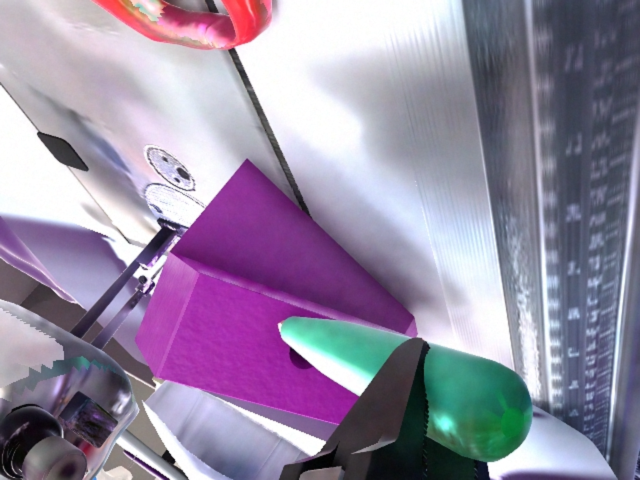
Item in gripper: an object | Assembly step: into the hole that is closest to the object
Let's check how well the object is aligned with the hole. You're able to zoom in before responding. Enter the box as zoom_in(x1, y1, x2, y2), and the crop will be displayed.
zoom_in(170, 220, 350, 400)
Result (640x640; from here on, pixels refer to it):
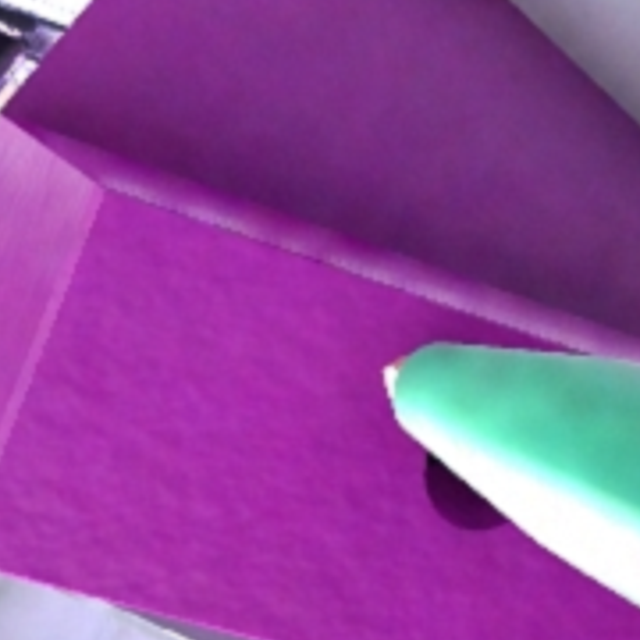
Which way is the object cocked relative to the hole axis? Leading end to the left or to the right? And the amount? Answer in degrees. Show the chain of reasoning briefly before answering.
Leading end at (389, 371)
30 mm back along its center line: (559, 443)
If it were straight, that would be at (536, 474)
The difference has a component of 24.2 px to the right
At about 12.56 px/mm, that's 24.2 / 12.56 = 1.9 mm
Its back end leans asin(1.9 / 30) = 4° that way, so its leading end points to the left
So: left, 4 degrees
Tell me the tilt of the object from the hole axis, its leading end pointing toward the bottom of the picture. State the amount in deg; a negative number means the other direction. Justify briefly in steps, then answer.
Leading end at (389, 371)
30 mm back along its center line: (559, 443)
If it were straight, that would be at (536, 474)
The difference has a component of 27.5 px toward the top of the picture
At about 13.23 px/mm, that's 27.5 / 13.23 = 2.1 mm
Its back end leans asin(2.1 / 30) = 4° that way, so its leading end points toward the bottom of the picture
So: 4
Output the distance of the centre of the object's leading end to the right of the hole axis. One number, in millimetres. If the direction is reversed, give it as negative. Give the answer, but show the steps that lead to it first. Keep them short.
Leading end at (389, 371), hole at (485, 467)
Gap along the axis ≈ 2.3 mm
Pushed straight in, it lands at (379, 365)
Its miss has a component of 105.8 px to the left
Scale that way ≈ 10.78 px/mm
Offset = 105.8 / 10.78 = 9.8 mm
So: -9.8
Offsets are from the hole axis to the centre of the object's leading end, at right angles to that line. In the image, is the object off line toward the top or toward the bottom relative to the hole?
Toward the top
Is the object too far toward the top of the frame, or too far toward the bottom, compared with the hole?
Too far toward the top
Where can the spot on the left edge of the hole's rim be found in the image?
(424, 475)
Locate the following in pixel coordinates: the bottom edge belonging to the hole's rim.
(485, 530)
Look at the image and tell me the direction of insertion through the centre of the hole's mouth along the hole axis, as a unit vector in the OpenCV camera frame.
[-0.41, -0.13, 0.90]
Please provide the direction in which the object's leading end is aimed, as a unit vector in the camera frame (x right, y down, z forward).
[-0.47, -0.06, 0.88]
